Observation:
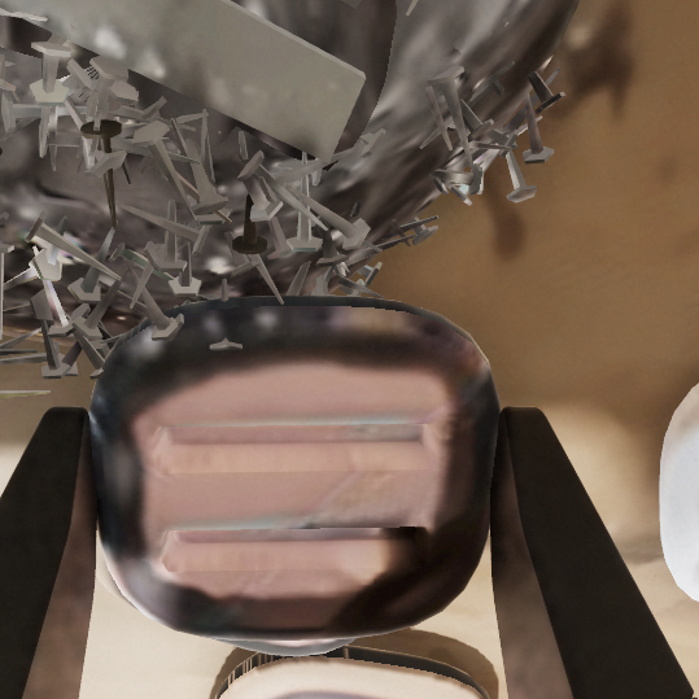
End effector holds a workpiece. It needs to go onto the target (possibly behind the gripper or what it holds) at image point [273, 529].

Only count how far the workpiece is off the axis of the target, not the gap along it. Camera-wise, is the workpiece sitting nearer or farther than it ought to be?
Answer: nearer
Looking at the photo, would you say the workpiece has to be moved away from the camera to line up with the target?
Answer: Yes
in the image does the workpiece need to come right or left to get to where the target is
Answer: left
